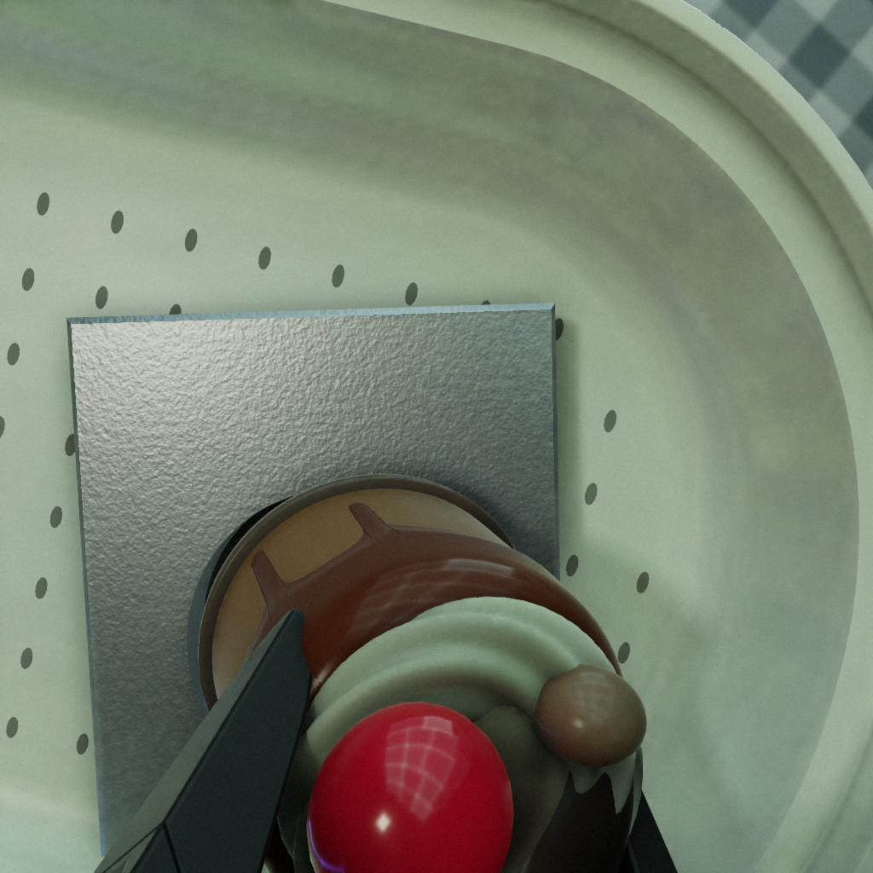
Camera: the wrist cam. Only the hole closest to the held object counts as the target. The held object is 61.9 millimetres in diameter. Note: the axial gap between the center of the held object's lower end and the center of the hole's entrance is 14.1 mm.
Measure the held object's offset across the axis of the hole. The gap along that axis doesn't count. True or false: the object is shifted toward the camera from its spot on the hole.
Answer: True

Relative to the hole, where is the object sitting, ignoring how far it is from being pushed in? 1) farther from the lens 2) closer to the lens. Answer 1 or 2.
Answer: 2

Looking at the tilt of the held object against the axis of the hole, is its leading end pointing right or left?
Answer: Left

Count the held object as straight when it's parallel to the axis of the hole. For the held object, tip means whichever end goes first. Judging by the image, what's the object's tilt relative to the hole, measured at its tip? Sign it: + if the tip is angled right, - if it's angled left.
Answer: -18°
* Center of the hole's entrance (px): (344, 644)
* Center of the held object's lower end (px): (372, 637)
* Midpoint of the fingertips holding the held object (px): (445, 693)
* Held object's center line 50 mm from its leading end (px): (464, 774)
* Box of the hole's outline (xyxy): [187, 489, 501, 795]
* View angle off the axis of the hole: 20°
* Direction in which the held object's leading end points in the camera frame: [-0.31, -0.13, 0.94]
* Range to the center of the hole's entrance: 17.5 cm
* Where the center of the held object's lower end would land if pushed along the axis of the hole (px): (378, 615)
